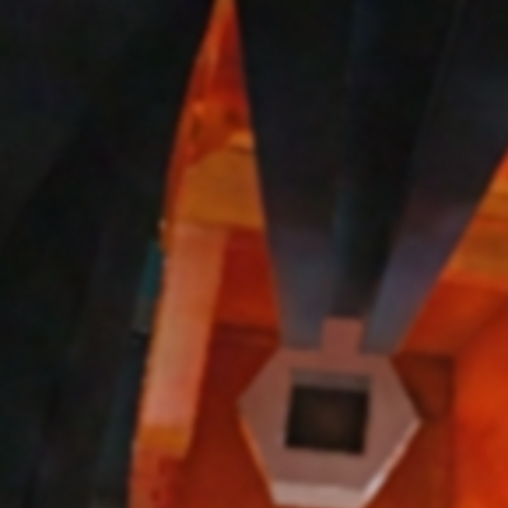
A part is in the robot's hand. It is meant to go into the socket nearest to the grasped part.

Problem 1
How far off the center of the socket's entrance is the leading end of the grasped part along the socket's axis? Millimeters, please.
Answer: Can't tell exactly from nearly end-on: probably 76 to 103 mm. A look from the side would settle it.
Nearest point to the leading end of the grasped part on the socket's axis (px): [341, 296]
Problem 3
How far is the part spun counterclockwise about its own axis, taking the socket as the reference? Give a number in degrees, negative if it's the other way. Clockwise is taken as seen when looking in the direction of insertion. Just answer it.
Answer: 2
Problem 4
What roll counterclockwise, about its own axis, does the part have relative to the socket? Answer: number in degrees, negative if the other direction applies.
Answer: 2
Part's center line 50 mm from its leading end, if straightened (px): [358, 162]
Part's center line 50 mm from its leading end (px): [356, 212]
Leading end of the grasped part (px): [342, 296]
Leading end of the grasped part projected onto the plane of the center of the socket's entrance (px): [328, 410]
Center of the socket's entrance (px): [327, 410]
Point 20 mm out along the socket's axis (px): [330, 390]
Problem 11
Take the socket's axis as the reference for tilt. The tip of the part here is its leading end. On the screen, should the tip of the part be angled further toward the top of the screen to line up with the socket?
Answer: No
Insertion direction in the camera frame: [-0.03, 0.53, 0.85]
